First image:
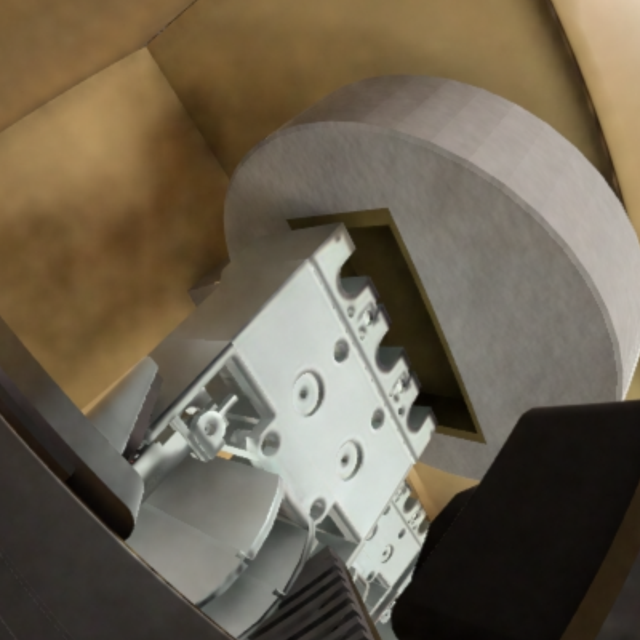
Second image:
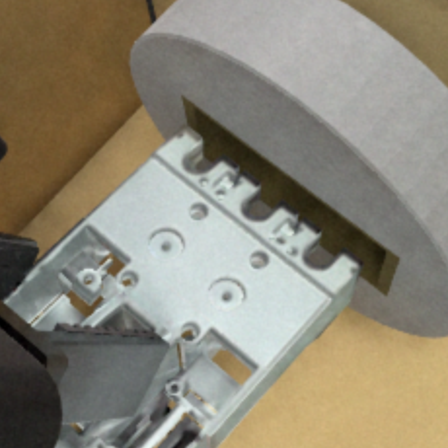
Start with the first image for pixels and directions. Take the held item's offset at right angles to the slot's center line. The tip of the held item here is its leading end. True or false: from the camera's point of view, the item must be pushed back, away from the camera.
False
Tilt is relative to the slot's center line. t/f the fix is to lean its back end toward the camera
false
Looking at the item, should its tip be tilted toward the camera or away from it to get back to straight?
toward
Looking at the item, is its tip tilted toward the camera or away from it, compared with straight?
away
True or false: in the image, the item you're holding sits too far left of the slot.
True
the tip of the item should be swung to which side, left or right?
right
